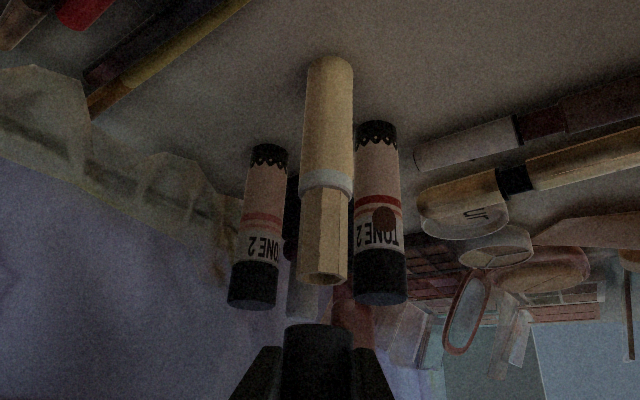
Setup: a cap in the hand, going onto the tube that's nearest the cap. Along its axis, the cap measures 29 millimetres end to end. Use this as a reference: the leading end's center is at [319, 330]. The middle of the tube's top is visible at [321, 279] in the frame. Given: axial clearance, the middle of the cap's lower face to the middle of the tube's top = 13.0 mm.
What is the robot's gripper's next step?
Shift the cap 3.6 mm closer to the camera. Then push it straight on.
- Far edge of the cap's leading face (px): [318, 336]
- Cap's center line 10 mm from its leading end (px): [316, 370]
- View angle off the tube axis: 73 degrees
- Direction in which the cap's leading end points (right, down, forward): [0.06, -0.87, 0.48]
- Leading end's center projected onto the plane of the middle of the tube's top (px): [321, 283]
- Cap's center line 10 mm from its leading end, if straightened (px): [317, 370]
